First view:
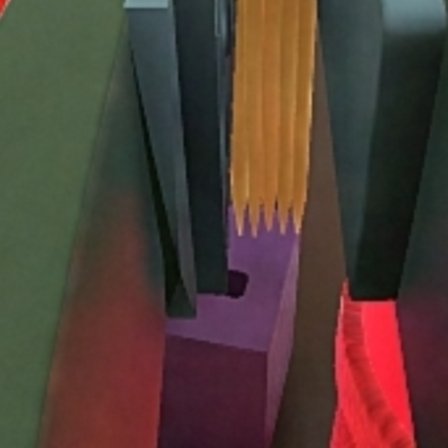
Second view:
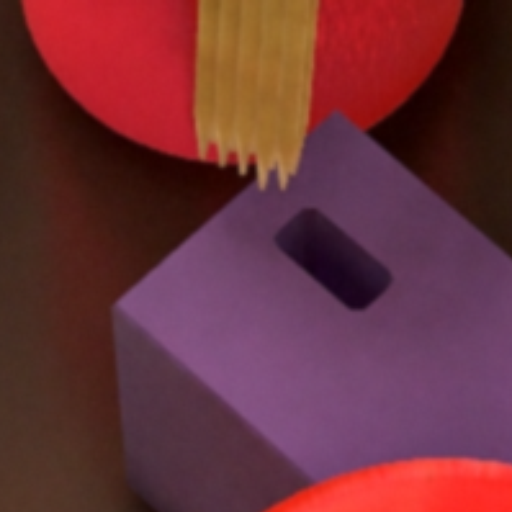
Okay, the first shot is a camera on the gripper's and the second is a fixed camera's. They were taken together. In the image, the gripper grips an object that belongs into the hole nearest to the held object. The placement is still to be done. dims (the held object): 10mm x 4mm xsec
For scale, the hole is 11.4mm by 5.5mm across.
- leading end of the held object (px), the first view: (268, 231)
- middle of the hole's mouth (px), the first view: (209, 279)
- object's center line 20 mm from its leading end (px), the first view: (269, 128)
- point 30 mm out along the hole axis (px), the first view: (203, 123)
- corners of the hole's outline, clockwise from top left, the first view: (177, 260), (250, 272), (242, 299), (167, 285)
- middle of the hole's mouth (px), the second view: (333, 259)
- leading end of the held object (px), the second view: (247, 169)
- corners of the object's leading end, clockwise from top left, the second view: (211, 139), (296, 178), (282, 200), (197, 161)
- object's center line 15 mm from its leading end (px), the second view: (252, 77)
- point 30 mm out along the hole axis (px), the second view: (333, 91)
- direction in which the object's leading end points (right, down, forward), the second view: [0.01, 0.46, 0.89]
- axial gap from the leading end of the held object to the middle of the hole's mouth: 9.7 mm
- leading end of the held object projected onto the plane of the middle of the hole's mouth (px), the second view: (248, 222)
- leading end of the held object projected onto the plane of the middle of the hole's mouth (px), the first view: (266, 275)
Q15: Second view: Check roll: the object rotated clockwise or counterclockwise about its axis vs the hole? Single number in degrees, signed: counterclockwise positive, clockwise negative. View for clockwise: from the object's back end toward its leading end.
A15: 17
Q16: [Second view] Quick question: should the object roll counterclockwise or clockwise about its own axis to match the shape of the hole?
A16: clockwise
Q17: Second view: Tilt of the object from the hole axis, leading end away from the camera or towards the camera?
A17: towards
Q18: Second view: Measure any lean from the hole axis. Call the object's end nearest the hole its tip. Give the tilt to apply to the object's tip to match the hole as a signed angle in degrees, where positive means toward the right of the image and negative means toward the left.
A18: +3°
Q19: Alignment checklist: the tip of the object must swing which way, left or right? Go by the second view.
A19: right
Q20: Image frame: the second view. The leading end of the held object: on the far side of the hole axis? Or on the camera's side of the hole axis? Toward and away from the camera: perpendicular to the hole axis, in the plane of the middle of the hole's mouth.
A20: far side
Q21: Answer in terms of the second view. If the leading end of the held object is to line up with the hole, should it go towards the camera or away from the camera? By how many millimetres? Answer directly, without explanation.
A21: 4.0 mm towards
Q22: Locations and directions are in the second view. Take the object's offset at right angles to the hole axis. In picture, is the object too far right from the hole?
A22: No
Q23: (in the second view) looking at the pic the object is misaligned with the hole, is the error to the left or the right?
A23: to the left
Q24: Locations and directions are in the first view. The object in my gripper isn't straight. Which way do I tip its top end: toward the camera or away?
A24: Away from the camera.
